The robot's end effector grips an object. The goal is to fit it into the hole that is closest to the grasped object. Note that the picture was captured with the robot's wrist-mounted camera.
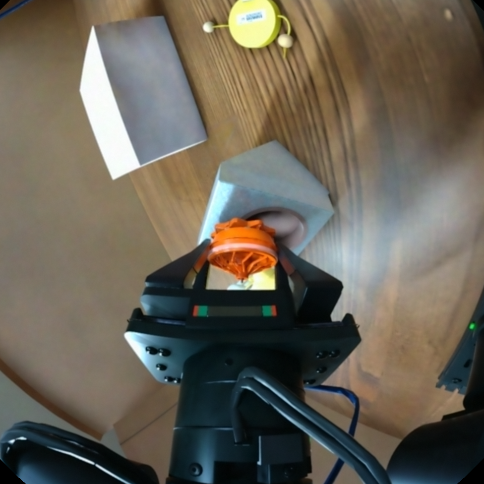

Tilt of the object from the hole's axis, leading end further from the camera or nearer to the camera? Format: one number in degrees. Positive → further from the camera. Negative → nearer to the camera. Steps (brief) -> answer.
If it were straight, the object would be seen about 50° from end-on
It's seen about 64° from end-on
Its tail end leans 64 - 50 = 14° further from the camera, so its leading end points nearer to the camera
Answer: -14
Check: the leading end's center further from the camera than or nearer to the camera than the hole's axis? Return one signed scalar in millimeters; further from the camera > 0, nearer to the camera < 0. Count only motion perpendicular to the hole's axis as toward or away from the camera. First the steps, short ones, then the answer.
Leading end at [243, 234], hole at [270, 234]
Gap along the axis ≈ 8.2 mm
Pushed straight in, it lands at [243, 226]
Its miss has a component of 9.8 px nearer to the camera
Scale that way ≈ 0.79 px/mm
Offset = 9.8 / 0.79 = 12.4 mm
Answer: -12.4
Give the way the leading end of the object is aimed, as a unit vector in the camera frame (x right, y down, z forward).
[0.03, -0.90, 0.44]
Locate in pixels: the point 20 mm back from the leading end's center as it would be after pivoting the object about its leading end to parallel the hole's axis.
[243, 255]
